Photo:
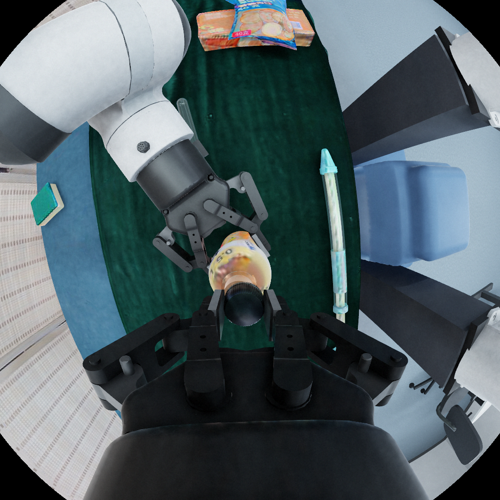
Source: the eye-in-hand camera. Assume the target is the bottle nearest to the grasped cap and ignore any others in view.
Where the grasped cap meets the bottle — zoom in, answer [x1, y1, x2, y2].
[180, 230, 280, 330]
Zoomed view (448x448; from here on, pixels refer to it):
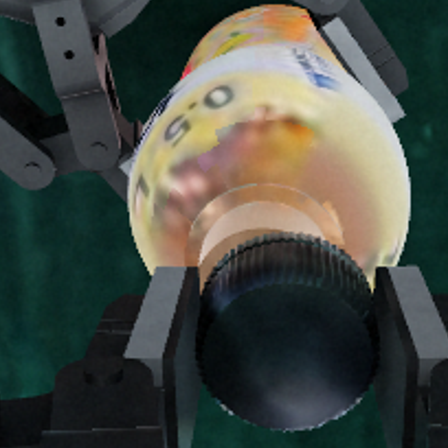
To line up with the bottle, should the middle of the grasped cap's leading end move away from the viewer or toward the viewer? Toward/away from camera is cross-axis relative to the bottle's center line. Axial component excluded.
Toward
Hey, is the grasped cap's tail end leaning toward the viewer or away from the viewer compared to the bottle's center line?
Away
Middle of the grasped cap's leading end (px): (286, 311)
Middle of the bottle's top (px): (264, 294)
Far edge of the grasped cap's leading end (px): (285, 386)
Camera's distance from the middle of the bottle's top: 16.8 cm
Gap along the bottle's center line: 3.6 mm
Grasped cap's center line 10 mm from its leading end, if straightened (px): (287, 336)
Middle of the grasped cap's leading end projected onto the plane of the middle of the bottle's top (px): (286, 303)
